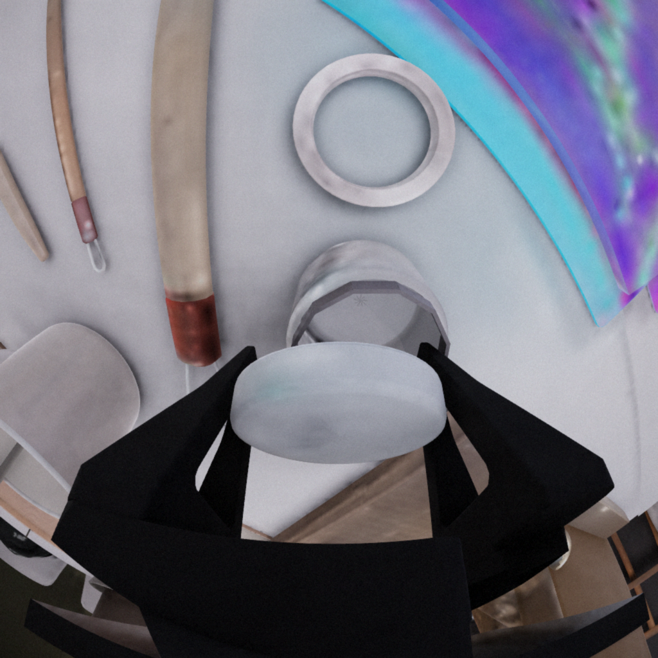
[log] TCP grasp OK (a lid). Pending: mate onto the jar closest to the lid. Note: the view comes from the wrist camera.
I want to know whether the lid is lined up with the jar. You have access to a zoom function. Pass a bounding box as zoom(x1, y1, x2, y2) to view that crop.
zoom(200, 170, 600, 570)
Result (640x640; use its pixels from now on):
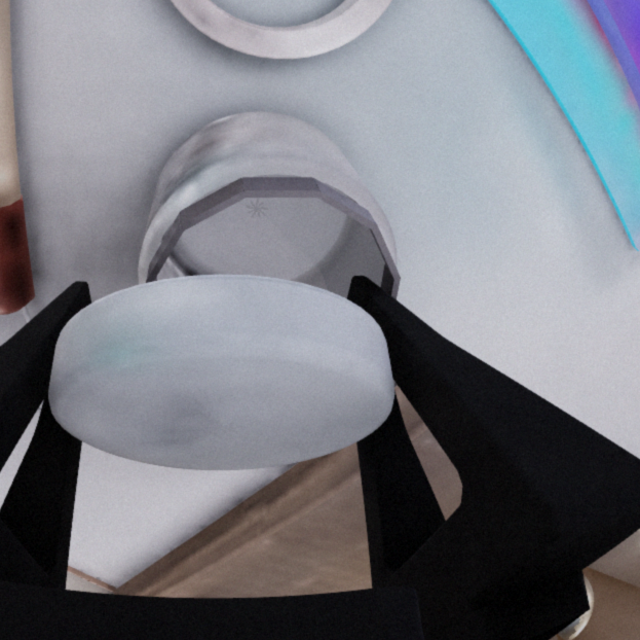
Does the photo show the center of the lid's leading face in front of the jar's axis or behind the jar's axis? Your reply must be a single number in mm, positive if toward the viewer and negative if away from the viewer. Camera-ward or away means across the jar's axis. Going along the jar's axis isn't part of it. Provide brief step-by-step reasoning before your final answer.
Leading end at [221, 373], jar at [274, 309]
Gap along the axis ≈ 16.8 mm
Pushed straight on, it lands at [220, 319]
Its miss has a component of 4.3 px away from the viewer
Scale that way ≈ 3.87 px/mm
Offset = 4.3 / 3.87 = 1.1 mm
=> -1.1
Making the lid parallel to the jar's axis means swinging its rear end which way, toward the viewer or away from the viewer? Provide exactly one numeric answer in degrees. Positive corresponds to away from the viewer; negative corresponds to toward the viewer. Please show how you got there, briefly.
If it were straight, the lid would be seen about 42° from end-on
It's seen about 64° from end-on
Its rear end leans 64 - 42 = 22° away from the viewer, so its leading end points toward the viewer
=> -22
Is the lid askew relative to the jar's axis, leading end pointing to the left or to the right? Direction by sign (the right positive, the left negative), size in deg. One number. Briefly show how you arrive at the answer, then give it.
Leading end at [221, 373]
10 mm back along its center line: [221, 423]
If it were straight, that would be at [222, 412]
The difference has a component of 2.9 px to the left
At about 5.8 px/mm, that's 2.9 / 5.8 = 0.5 mm
Its rear end leans asin(0.5 / 10) = 3° that way, so its leading end points to the right
=> 3
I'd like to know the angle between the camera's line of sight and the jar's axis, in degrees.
36°
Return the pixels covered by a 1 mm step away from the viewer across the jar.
3.9
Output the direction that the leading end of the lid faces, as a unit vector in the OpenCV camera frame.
[0.01, -0.78, 0.63]
